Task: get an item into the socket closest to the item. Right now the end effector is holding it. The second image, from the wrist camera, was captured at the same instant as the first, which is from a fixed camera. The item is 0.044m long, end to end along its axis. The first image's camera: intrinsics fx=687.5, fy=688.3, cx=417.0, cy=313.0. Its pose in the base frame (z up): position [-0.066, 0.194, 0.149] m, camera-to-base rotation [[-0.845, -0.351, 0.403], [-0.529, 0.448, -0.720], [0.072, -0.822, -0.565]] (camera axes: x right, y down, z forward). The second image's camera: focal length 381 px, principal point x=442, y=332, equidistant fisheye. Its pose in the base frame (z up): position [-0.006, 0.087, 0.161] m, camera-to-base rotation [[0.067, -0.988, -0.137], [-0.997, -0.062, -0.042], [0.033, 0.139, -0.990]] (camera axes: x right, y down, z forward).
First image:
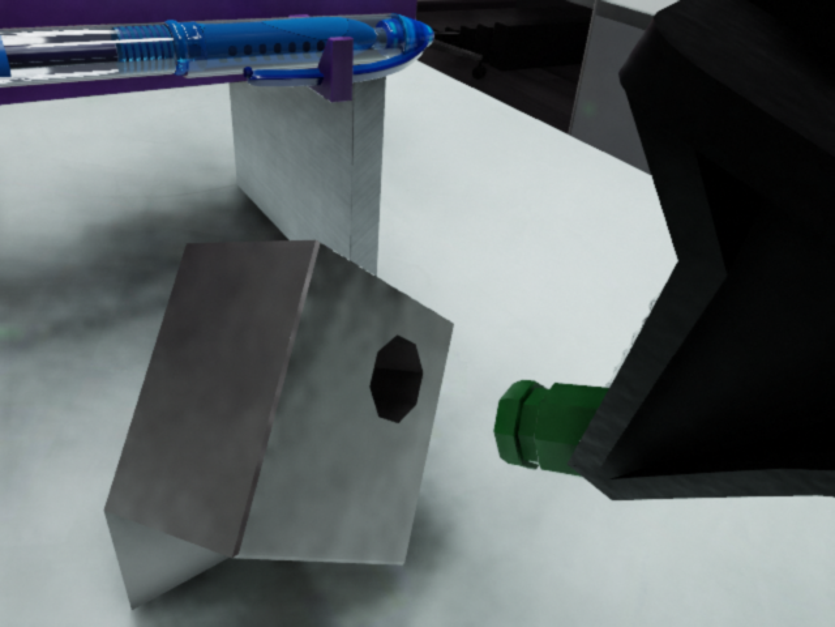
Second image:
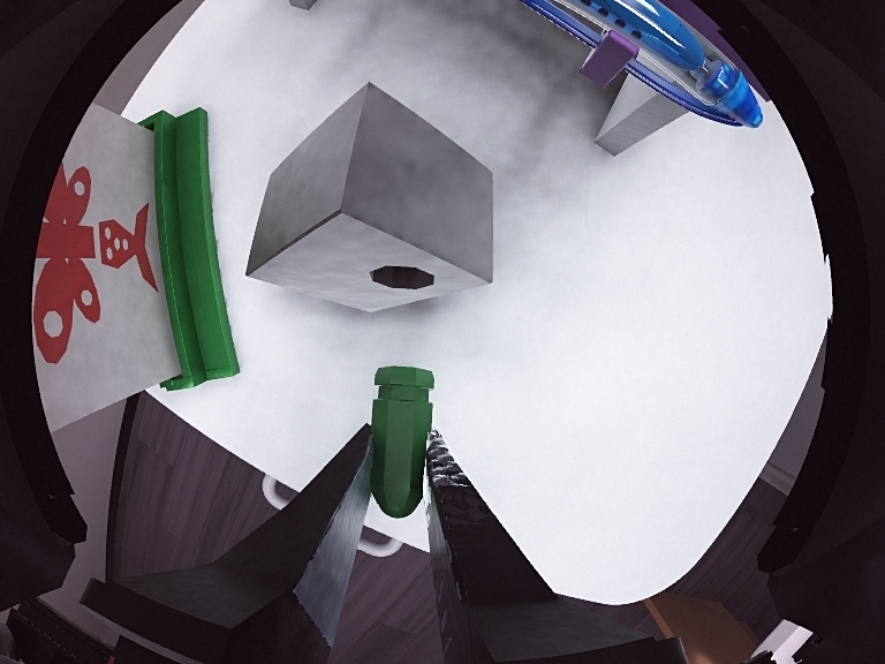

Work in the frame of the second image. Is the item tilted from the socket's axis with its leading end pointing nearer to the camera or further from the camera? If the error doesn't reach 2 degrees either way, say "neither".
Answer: neither
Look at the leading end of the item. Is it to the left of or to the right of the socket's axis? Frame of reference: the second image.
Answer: Right
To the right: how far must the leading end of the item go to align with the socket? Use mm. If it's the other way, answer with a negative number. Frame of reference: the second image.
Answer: -3.0
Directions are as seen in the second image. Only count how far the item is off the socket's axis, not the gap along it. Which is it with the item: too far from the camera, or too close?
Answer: Too far from the camera, 8.9 mm.
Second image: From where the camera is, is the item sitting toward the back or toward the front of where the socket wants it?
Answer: back
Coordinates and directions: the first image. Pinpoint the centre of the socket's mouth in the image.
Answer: x=397, y=379
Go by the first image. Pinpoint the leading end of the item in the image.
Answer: x=512, y=422
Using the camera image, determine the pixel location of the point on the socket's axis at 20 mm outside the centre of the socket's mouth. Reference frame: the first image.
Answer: x=477, y=388
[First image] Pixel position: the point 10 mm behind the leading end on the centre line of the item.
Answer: x=557, y=428
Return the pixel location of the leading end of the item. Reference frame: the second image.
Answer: x=405, y=370
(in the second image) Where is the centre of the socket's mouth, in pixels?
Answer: x=402, y=278
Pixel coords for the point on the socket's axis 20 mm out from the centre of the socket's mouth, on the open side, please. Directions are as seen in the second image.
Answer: x=396, y=347
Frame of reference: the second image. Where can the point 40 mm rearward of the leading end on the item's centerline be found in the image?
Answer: x=397, y=505
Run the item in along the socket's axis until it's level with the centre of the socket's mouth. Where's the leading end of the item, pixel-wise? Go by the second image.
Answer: x=411, y=289
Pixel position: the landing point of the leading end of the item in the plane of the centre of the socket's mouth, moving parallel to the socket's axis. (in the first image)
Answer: x=413, y=408
